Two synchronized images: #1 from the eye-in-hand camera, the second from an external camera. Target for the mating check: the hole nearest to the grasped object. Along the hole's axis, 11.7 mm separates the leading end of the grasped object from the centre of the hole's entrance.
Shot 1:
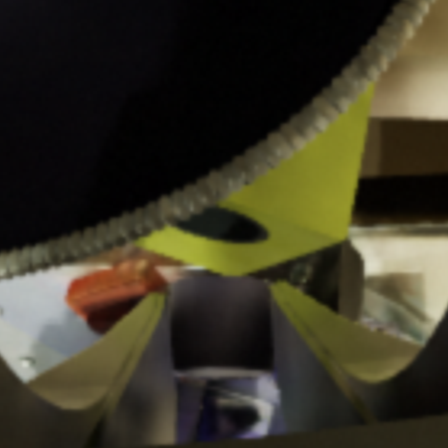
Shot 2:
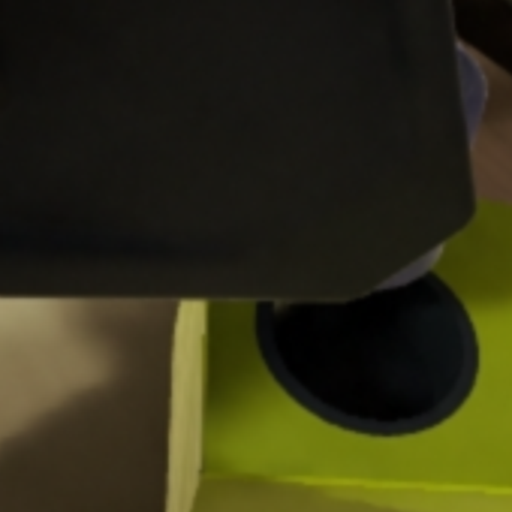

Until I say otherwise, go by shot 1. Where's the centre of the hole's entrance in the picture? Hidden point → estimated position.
(209, 222)

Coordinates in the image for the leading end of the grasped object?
(222, 286)

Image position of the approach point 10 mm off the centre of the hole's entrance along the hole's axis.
(196, 276)

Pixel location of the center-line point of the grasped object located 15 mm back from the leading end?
(221, 374)

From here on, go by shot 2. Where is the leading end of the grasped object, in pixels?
(339, 219)

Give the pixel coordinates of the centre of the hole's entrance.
(370, 333)

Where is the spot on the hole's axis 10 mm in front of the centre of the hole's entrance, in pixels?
(401, 269)

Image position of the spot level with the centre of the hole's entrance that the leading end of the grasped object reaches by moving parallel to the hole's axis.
(309, 300)

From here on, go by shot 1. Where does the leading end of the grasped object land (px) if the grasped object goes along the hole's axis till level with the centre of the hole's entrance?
(237, 221)

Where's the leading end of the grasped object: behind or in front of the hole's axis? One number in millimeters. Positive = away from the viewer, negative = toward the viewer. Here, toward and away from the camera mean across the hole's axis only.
-4.4

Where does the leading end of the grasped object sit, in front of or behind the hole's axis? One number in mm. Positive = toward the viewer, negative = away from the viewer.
4.4
